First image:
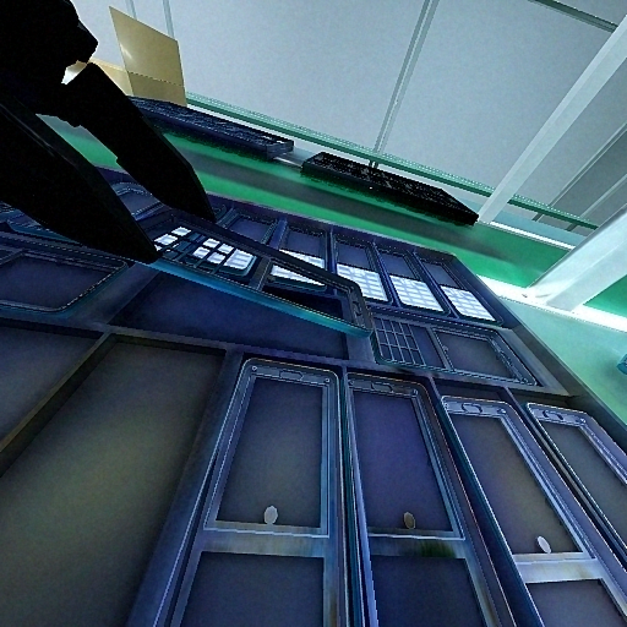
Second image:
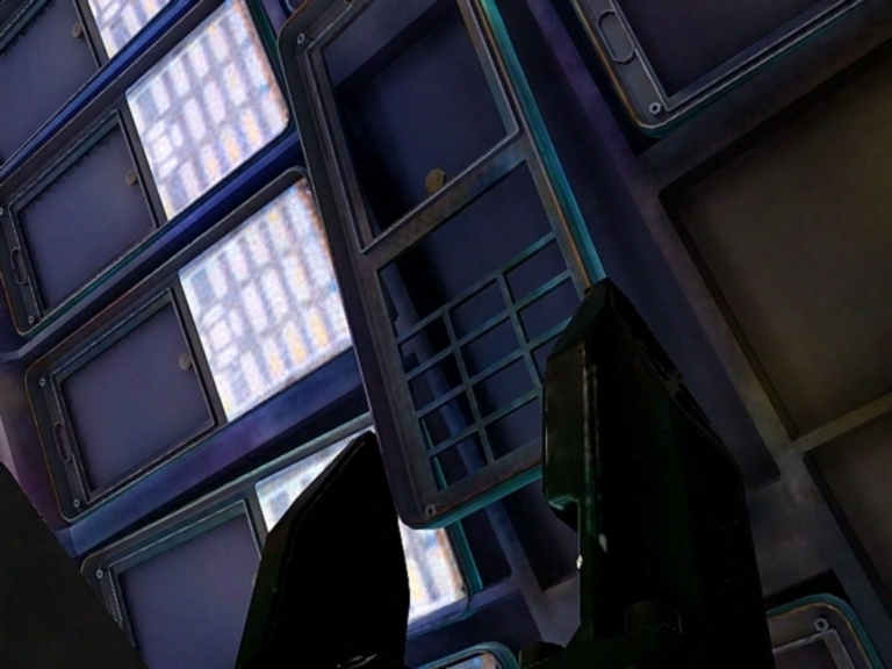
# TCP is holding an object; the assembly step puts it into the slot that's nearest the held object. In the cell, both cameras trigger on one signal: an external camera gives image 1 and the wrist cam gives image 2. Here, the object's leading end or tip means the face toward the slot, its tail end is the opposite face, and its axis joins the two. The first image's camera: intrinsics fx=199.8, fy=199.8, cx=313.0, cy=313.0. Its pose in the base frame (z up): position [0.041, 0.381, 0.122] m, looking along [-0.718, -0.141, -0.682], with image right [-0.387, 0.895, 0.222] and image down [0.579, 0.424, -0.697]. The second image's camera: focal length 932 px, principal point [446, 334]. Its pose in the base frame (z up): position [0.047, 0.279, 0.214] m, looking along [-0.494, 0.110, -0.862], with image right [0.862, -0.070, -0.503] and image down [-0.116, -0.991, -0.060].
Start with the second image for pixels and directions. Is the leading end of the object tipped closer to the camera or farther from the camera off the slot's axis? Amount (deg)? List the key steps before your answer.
If it were straight, the object would be seen about 33° from end-on
It's seen about 45° from end-on
Its tail end leans 45 - 33 = 12° farther from the camera, so its leading end points closer to the camera
Final answer: closer, 12°

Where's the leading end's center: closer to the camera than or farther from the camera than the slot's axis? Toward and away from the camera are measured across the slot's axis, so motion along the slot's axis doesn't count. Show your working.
The second image: leading end at [441, 191], slot at [517, 259]
The first image: leading end at [266, 277], slot at [249, 309]
Let g be the gap along the axis, d the offset away from the second image's camera, and s the offset downward in the second image
s ≈ -8.6 mm
In the second image it looks 19.2 mm out along the axis: 0.45 g + 0.89 d + 0.04 s = 19.2
In the first image it looks 18.7 mm out along the axis: 0.71 g + 0.33 d + 0.62 s = 18.7
Solving: g = 30.9 mm, d = 6.3 mm
Final answer: farther

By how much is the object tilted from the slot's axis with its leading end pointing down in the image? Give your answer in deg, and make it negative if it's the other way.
3

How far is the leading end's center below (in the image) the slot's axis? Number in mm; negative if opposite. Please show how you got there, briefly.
Leading end at [441, 191], slot at [517, 259]
Gap along the axis ≈ 30.9 mm
Pushed straight in, it lands at [507, 216]
Its miss has a component of 36.9 px up in the image
Scale that way ≈ 4.28 px/mm
Offset = 36.9 / 4.28 = 8.6 mm
Final answer: -8.6

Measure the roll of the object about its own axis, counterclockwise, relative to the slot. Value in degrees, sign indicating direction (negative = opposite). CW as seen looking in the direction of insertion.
-1
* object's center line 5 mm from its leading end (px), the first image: [268, 270]
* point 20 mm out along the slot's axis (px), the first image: [249, 286]
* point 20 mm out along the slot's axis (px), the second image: [477, 247]
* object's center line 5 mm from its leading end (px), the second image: [425, 184]
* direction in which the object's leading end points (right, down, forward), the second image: [0.64, 0.17, 0.75]
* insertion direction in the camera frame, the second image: [0.50, 0.06, 0.86]
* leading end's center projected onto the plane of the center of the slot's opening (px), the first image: [263, 313]
